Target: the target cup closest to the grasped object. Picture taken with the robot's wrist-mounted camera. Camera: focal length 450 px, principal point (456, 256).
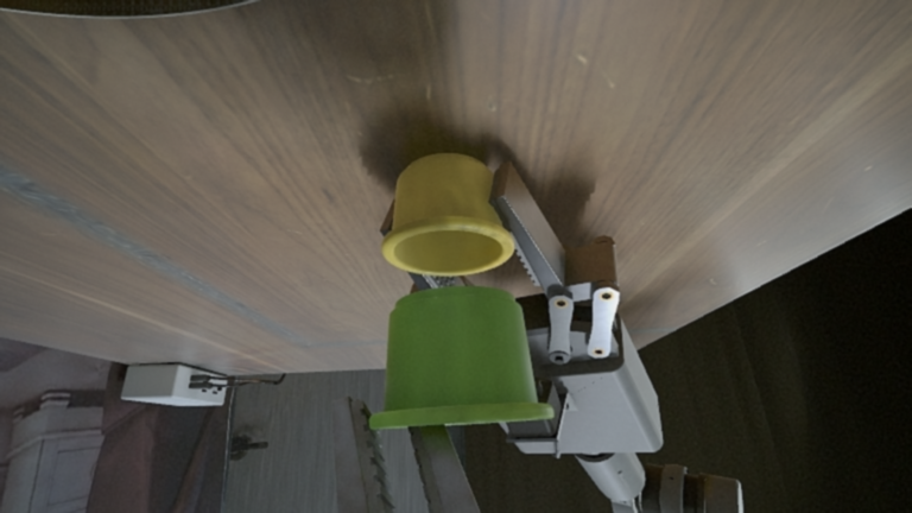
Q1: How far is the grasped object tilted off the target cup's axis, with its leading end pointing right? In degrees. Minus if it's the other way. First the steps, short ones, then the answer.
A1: Leading end at (455, 303)
30 mm back along its center line: (461, 407)
If it were straight, that would be at (459, 407)
The difference has a component of 1.5 px right
At about 3.59 px/mm, that's 1.5 / 3.59 = 0.4 mm
Its tail end leans asin(0.4 / 30) = 1° that way, so its leading end points left
Answer: -1
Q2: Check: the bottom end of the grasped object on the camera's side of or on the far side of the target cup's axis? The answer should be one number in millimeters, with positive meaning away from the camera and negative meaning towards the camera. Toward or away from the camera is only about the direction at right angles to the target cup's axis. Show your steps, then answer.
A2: Leading end at (455, 303), target cup at (448, 253)
Gap along the axis ≈ 33.2 mm
Pushed straight in, it lands at (451, 206)
Its miss has a component of 46.6 px towards the camera
Scale that way ≈ 1.14 px/mm
Offset = 46.6 / 1.14 = 40.9 mm
Answer: -40.9
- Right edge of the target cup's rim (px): (502, 251)
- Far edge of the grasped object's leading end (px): (455, 317)
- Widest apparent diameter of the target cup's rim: 109 px
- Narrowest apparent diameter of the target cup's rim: 42 px
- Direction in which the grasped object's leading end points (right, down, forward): [-0.06, -0.93, 0.36]
